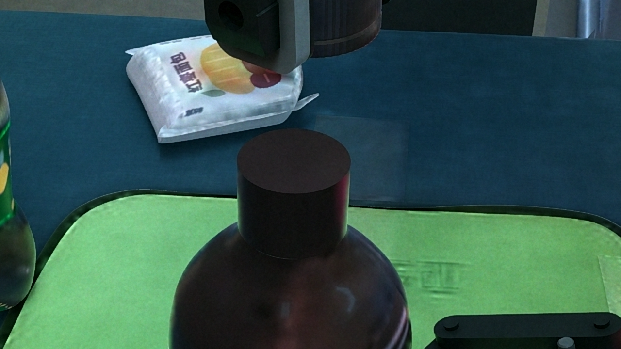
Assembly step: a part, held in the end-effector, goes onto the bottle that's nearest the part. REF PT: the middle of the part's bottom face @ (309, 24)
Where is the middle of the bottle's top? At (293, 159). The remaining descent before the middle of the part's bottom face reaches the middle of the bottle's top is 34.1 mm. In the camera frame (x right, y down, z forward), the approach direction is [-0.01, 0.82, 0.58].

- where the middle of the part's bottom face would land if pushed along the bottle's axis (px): (308, 147)
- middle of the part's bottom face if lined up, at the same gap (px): (294, 35)
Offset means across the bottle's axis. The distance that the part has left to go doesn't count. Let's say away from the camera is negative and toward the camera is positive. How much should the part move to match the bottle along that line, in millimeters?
+5.2 mm
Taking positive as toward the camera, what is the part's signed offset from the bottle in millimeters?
-5.2 mm
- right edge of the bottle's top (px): (351, 159)
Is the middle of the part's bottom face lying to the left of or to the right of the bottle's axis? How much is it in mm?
3.5 mm right
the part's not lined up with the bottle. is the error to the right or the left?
to the right
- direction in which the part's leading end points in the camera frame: [0.00, 0.81, 0.59]
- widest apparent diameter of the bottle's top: 114 px
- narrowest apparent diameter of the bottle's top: 65 px
